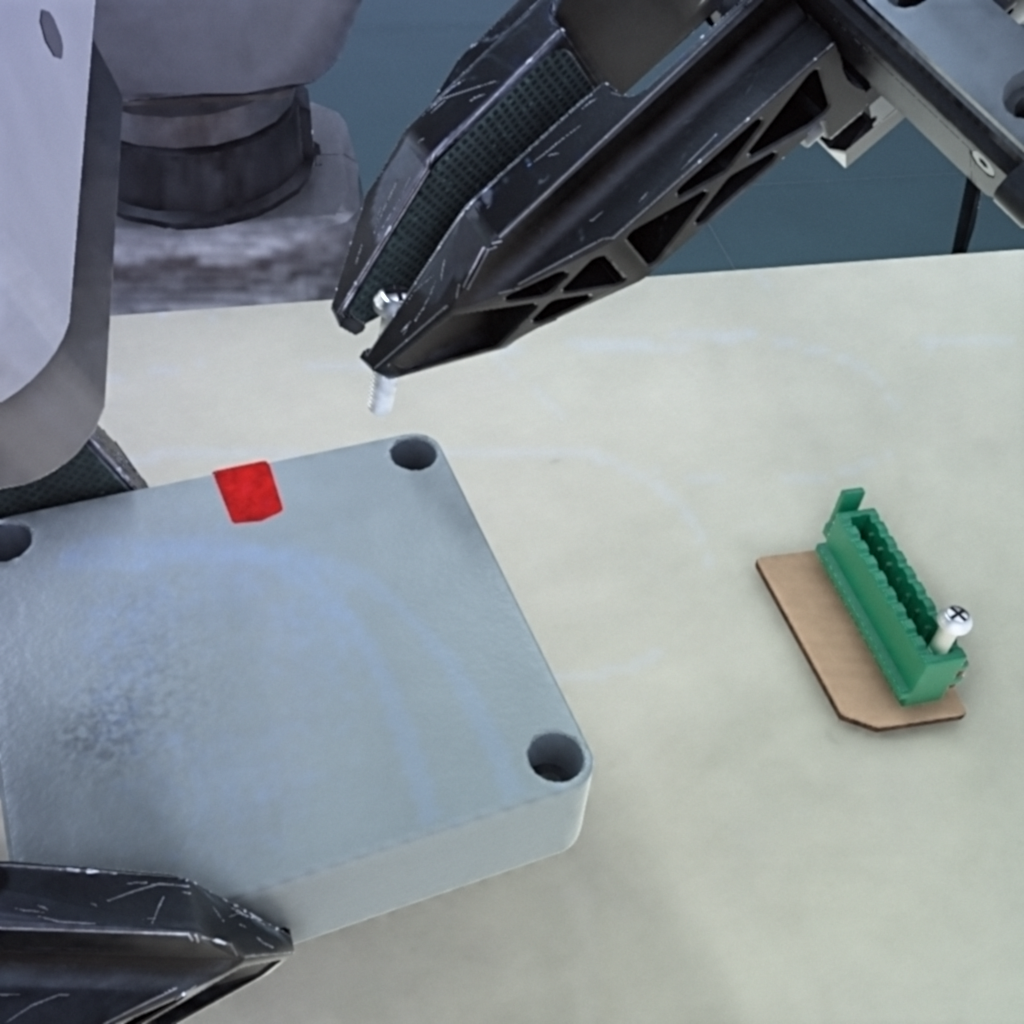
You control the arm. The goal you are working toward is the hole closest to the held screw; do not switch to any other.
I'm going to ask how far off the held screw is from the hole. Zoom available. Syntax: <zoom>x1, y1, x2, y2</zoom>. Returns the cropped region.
<zoom>230, 250, 510, 530</zoom>
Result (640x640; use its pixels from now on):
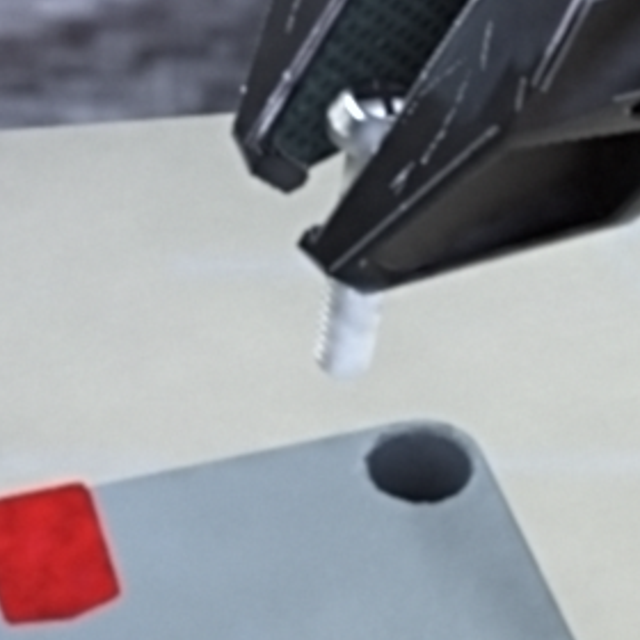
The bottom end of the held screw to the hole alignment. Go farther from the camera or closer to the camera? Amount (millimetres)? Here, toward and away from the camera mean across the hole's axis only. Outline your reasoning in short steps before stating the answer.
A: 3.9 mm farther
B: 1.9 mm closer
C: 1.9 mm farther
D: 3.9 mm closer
Lower end at [341, 364], hole at [420, 464]
Gap along the axis ≈ 12.1 mm
Pushed straight in, it lands at [343, 481]
Its miss has a component of 17.7 px closer to the camera
Scale that way ≈ 9.25 px/mm
Offset = 17.7 / 9.25 = 1.9 mm
So: C
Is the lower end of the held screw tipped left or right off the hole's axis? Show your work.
Lower end at [341, 364]
20 mm back along its center line: [377, 143]
If it were straight, that would be at [338, 143]
The difference has a component of 38.9 px right
At about 14.98 px/mm, that's 38.9 / 14.98 = 2.6 mm
Its rear end leans asin(2.6 / 20) = 7° that way, so its lower end points left
So: Left
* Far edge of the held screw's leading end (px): [341, 344]
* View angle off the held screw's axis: 49°
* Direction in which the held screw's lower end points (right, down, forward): [-0.20, 0.68, 0.70]
